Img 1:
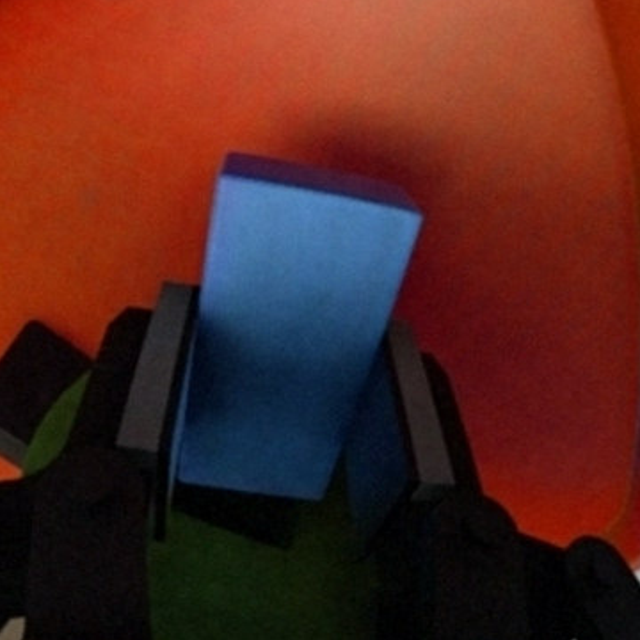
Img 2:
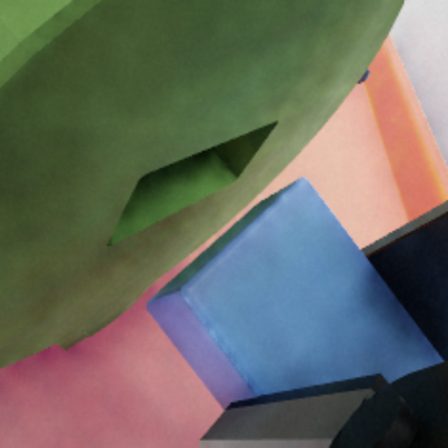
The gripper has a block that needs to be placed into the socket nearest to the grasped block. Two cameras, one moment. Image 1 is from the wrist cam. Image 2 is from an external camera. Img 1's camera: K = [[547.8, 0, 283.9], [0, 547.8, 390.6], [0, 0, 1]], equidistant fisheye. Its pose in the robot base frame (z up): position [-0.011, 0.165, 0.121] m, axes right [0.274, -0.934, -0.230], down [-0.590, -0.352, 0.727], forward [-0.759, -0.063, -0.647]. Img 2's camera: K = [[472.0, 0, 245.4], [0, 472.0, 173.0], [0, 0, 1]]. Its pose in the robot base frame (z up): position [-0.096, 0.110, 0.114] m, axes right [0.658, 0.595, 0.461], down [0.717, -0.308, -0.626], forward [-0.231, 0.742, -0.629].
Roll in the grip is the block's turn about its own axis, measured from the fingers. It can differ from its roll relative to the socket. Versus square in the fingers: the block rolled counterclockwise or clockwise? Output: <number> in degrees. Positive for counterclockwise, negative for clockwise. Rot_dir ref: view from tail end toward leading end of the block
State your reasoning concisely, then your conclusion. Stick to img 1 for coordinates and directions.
Across its leading end, its midline runs from (181, 457) to (319, 477)
Square in the fingers, that would run from (180, 458) to (319, 475)
So it's rolled about 2° clockwise
Answer: -2
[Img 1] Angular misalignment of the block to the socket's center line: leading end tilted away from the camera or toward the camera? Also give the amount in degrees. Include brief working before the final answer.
If it were straight, the block would be seen about 32° from end-on
It's seen about 45° from end-on
Its tail end leans 45 - 32 = 13° away from the camera, so its leading end points toward the camera
Answer: toward, 13 degrees
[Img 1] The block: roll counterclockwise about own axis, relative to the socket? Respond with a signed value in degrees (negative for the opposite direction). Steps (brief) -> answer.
Across its leading end, its midline runs from (181, 457) to (319, 477)
Matched to the socket, that would run from (184, 448) to (319, 486)
So it's rolled about 11° counterclockwise
Answer: 11
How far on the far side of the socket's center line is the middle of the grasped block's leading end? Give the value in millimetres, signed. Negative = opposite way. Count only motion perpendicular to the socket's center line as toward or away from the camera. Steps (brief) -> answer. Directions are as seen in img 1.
Img 1: leading end at (251, 467), socket at (232, 494)
Img 2: leading end at (226, 235), socket at (199, 179)
Let g be the gap along the axis, d the offset away from img 1's camera, and s the offset to the right in img 1
s ≈ 1.3 mm
In img 1 it looks 6.6 mm out along the axis: 0.48 g + 0.88 d - 0.01 s = 6.6
In img 2 it looks 9.3 mm out along the axis: 0.96 g + 0.18 d - 0.22 s = 9.3
Solving: g = 9.6 mm, d = 2.3 mm
Answer: 2.3
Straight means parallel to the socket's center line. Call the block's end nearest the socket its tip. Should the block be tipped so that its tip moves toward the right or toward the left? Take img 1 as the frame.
Its tip should move toward the left.
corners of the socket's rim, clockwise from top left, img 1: (178, 438), (307, 486), (290, 552), (150, 500)
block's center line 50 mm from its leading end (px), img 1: (303, 242)
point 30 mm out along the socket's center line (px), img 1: (265, 419)
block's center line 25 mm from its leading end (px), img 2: (324, 364)
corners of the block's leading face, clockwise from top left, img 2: (138, 305), (258, 201), (307, 172), (178, 287)
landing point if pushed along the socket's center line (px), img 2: (187, 190)
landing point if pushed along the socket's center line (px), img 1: (241, 488)
